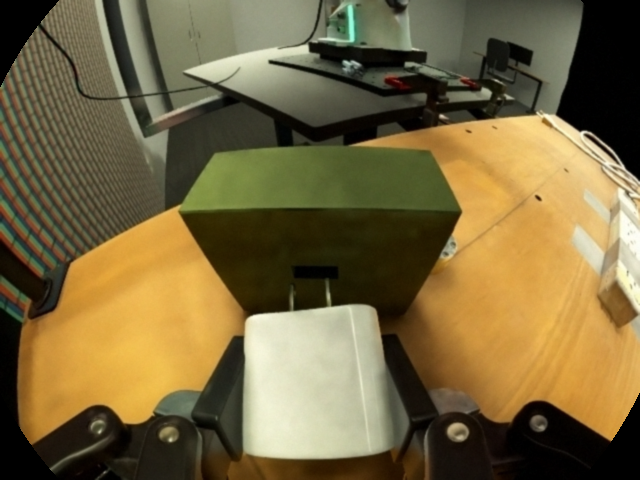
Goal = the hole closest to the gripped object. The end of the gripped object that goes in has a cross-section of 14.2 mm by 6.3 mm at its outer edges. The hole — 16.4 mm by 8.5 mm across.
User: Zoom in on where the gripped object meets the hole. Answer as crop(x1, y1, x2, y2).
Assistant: crop(250, 230, 430, 410)
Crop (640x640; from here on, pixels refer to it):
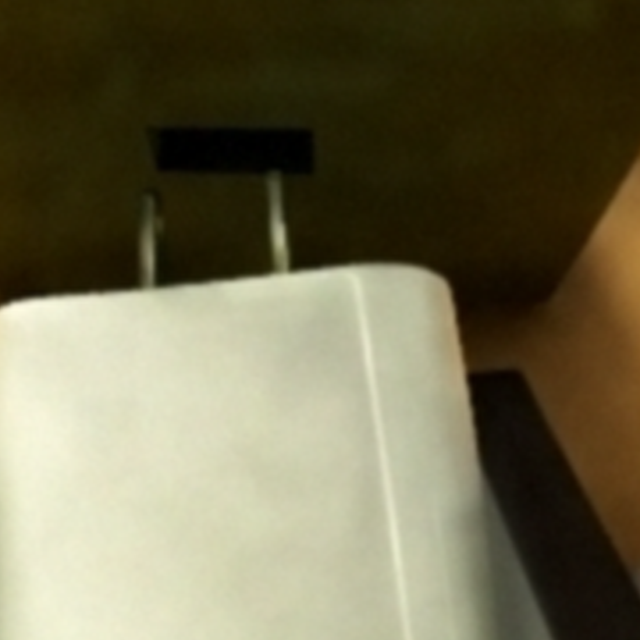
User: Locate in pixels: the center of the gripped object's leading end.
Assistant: (214, 186)
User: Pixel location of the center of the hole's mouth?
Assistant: (232, 151)
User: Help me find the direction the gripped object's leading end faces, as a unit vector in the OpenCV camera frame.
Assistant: [-0.06, -0.78, 0.62]
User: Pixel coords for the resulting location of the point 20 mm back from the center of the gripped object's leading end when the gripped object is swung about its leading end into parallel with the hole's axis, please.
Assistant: (198, 373)
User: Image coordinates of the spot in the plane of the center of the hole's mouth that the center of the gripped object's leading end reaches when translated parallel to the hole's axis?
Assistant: (215, 173)
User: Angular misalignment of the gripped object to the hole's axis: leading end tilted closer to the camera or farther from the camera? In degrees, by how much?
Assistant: 1° closer
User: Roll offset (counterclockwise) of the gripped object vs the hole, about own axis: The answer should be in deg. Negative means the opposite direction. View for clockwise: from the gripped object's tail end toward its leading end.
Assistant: 6
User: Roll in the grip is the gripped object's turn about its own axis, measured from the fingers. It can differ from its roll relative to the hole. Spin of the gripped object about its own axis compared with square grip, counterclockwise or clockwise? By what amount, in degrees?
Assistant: 8° counterclockwise
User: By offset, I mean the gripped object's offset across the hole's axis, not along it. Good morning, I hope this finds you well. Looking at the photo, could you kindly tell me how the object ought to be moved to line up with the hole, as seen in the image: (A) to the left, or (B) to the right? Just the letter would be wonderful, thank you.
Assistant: B
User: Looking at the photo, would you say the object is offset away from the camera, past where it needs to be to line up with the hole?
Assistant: Yes
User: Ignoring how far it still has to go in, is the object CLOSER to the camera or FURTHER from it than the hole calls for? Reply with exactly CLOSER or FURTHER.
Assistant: FURTHER
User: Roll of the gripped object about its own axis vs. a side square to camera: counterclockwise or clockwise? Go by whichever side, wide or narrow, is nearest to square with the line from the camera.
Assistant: Counterclockwise
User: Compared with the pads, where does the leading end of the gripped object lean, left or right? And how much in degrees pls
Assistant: 2° left
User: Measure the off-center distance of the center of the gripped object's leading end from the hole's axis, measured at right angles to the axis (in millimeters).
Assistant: 4.8
